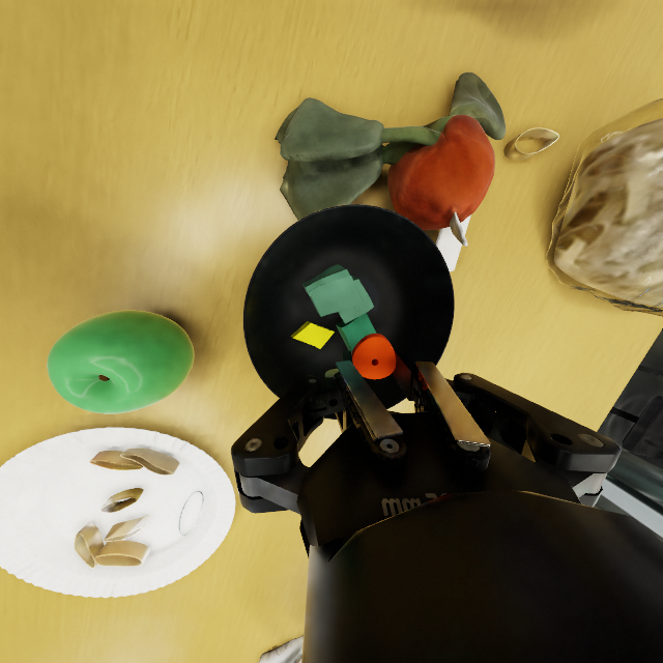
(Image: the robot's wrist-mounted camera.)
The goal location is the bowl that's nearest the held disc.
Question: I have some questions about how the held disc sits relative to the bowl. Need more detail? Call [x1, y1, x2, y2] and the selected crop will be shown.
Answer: [70, 150, 470, 550]
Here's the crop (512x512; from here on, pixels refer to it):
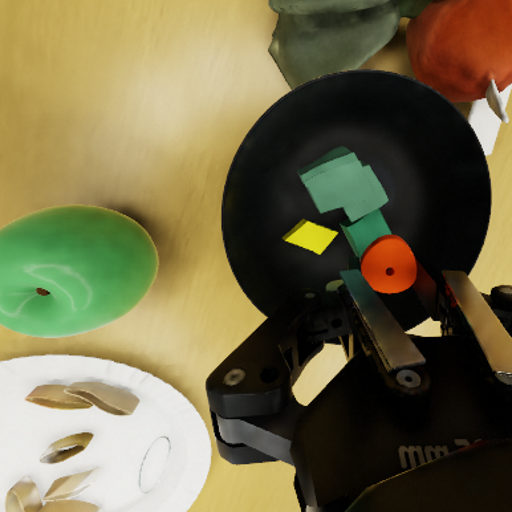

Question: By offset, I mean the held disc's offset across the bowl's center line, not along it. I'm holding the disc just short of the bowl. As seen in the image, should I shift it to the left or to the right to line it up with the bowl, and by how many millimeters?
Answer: To the left, 10 mm

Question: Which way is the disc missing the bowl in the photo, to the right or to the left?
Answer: It's missing it to the right.

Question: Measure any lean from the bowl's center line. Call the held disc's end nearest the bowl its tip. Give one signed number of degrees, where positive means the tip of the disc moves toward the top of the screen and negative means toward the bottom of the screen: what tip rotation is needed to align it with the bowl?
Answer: -7

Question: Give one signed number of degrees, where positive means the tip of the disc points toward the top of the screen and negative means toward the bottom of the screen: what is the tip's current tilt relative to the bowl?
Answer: 7

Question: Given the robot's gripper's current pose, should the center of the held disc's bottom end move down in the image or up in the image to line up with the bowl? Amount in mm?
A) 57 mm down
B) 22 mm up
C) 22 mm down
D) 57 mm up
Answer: B

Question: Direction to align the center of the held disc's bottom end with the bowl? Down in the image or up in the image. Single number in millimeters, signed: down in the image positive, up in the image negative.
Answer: -22
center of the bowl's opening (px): (368, 225)
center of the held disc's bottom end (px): (386, 261)
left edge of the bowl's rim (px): (224, 232)
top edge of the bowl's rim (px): (374, 72)
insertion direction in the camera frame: [-0.19, -0.25, 0.95]
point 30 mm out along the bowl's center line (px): (387, 239)
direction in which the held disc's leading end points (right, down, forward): [-0.01, -0.37, 0.93]
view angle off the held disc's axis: 30 deg
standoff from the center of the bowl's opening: 5 mm
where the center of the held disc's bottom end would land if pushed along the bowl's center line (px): (383, 258)
